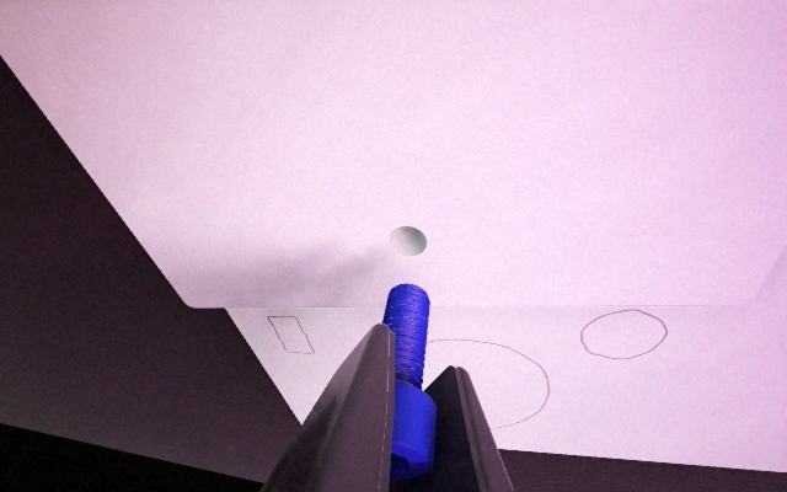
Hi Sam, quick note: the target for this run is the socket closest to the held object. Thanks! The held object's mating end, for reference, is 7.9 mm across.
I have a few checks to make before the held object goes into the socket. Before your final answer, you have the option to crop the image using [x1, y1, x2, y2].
[310, 100, 580, 370]
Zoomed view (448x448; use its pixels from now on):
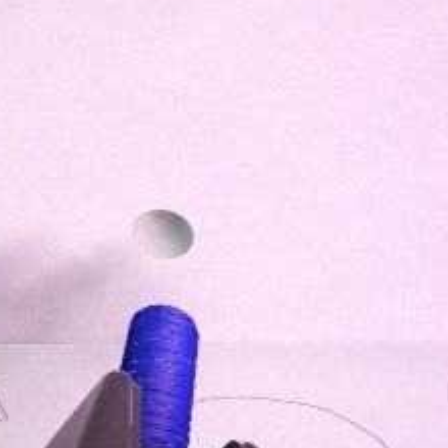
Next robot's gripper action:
Shift the held object 2.4 mm left and 3.0 mm away from the camera. Then guide it straight in.
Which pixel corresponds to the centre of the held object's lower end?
(164, 329)
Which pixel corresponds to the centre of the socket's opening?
(161, 235)
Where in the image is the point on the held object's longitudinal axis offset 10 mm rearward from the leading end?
(152, 404)
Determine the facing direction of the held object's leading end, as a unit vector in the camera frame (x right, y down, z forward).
[0.15, -0.63, 0.77]
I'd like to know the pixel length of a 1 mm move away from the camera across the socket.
5.5
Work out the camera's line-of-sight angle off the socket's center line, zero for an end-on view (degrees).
38°
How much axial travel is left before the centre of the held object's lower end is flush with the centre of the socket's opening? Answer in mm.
20.5 mm
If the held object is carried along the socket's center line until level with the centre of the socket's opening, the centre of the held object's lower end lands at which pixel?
(182, 222)
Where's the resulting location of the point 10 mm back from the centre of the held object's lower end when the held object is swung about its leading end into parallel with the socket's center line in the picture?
(152, 403)
